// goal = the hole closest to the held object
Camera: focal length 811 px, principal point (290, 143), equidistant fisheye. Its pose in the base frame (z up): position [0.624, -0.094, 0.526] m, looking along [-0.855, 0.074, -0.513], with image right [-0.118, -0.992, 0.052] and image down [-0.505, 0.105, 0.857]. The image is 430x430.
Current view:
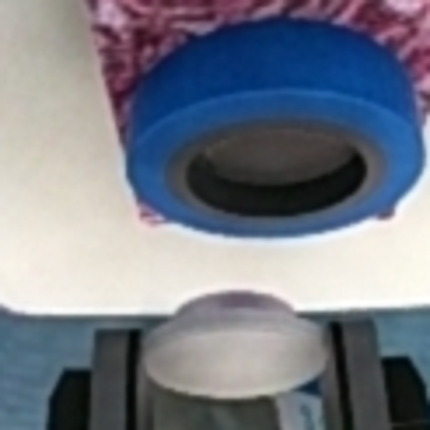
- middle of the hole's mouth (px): (276, 178)
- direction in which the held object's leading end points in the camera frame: [-0.07, -0.80, 0.60]
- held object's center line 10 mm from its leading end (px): (236, 376)
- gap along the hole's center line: 23 mm

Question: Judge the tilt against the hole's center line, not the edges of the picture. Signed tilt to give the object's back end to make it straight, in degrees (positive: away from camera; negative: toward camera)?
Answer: +6°

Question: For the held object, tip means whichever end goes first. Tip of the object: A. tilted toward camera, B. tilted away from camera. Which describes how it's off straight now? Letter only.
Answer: B

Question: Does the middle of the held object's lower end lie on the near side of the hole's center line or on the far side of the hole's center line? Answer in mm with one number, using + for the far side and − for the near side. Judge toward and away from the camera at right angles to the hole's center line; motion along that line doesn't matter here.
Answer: 4

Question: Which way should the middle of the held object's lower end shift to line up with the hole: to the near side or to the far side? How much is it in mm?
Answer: 4 mm to the near side

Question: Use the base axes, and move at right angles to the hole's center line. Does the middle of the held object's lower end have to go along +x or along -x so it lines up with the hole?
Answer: +x
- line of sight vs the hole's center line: 62°

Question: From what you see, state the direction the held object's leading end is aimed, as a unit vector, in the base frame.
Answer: [-0.10, 0.03, -0.99]
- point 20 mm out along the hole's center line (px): (282, 291)

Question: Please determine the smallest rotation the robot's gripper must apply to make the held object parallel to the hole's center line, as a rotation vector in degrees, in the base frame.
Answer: [-2, -6, 0]
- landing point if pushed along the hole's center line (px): (231, 190)
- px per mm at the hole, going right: 6.0

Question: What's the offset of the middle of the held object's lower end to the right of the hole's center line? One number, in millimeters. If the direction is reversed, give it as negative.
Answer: -8

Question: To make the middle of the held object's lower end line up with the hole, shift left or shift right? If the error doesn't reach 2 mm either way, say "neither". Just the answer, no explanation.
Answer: right
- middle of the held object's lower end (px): (234, 317)
